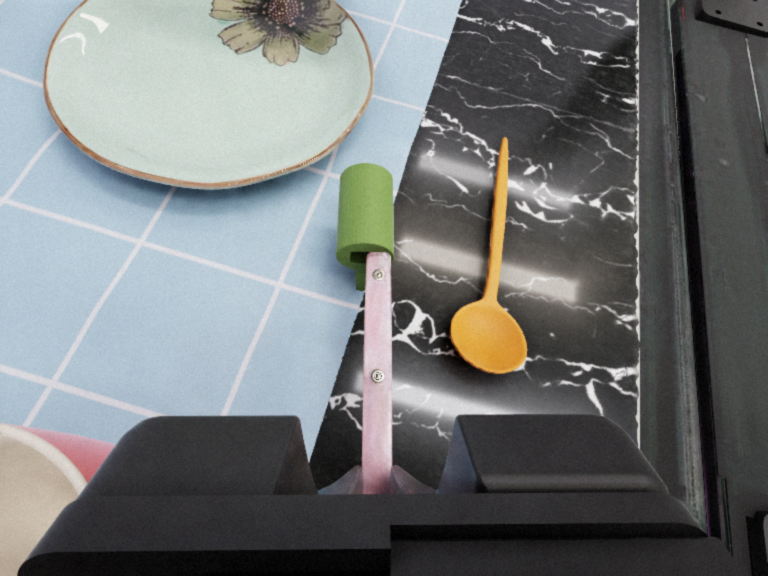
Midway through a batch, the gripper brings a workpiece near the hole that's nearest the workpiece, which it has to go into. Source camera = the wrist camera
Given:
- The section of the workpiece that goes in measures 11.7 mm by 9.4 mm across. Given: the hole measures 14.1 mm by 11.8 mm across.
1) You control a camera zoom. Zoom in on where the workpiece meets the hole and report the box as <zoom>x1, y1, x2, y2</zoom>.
<zoom>330, 210, 440, 320</zoom>
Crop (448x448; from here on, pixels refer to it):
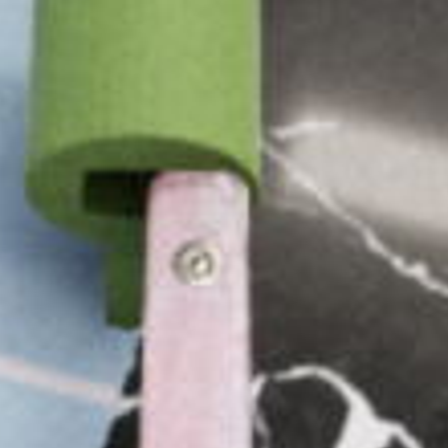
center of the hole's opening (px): (142, 194)
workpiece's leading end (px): (197, 185)
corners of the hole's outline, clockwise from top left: (84, 167), (206, 173), (198, 219), (81, 214)
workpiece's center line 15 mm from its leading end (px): (196, 302)
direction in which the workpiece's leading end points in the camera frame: [0.00, -0.91, 0.41]
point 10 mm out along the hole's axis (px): (141, 270)
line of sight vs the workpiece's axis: 61°
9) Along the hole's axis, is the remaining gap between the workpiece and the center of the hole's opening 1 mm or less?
yes
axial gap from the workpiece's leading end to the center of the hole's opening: 1 mm
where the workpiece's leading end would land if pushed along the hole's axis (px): (197, 180)
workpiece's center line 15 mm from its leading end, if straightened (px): (196, 302)
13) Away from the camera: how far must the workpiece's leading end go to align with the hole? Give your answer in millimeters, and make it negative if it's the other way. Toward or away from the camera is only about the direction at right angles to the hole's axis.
4
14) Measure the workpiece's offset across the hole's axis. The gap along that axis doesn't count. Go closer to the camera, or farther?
Farther.
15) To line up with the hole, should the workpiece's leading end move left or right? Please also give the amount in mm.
6 mm left
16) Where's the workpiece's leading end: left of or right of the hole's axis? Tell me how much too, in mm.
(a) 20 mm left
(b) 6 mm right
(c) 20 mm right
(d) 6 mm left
b
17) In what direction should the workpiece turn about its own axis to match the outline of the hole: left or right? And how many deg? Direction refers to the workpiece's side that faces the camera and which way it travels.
3° right
